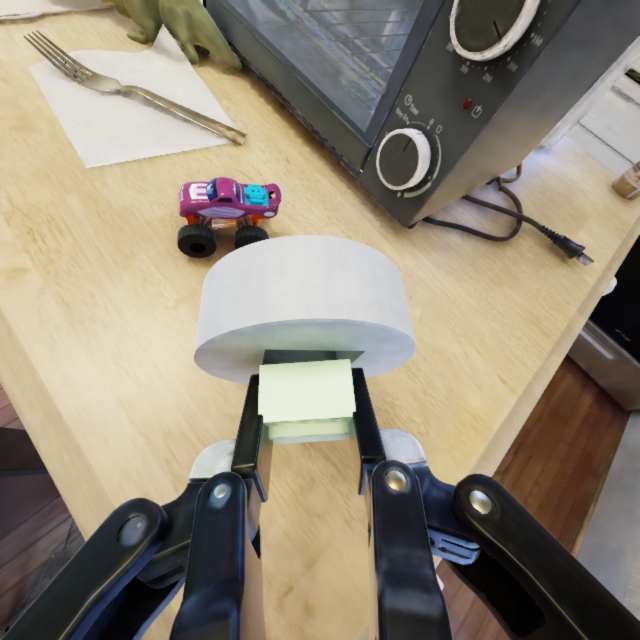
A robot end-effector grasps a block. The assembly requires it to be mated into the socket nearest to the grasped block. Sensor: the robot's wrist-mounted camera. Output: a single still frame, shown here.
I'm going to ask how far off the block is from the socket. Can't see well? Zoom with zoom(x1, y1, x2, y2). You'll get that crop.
zoom(200, 280, 390, 470)
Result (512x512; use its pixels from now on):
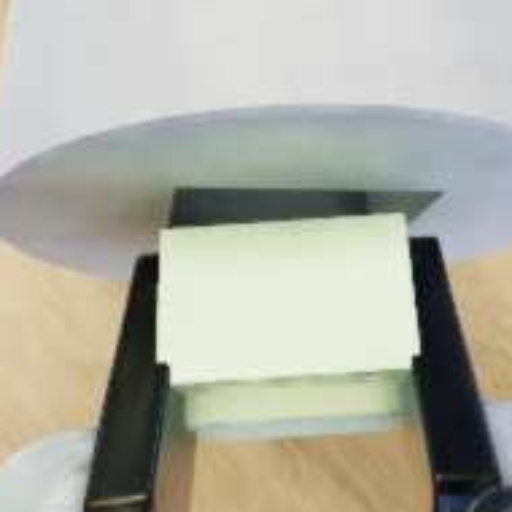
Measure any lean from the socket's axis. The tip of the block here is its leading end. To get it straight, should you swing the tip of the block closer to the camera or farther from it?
closer
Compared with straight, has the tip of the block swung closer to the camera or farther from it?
farther
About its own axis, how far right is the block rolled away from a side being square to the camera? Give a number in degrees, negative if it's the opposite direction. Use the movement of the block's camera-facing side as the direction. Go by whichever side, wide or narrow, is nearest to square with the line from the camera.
-3
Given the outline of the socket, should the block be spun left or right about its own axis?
right
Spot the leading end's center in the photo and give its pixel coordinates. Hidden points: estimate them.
[290, 254]
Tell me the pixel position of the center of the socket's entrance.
[290, 228]
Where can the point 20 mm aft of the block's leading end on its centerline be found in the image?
[296, 398]
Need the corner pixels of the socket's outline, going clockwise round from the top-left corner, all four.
[174, 186], [446, 191], [371, 258], [162, 258]
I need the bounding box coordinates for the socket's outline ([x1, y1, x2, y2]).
[162, 186, 446, 258]
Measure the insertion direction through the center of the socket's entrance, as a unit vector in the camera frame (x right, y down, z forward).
[-0.06, -0.91, 0.42]
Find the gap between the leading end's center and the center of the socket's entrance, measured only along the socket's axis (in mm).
5 mm
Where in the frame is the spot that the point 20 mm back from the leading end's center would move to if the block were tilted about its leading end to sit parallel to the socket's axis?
[296, 398]
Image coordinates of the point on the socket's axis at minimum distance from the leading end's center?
[291, 259]
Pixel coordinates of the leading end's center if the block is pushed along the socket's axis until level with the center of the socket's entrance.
[289, 222]
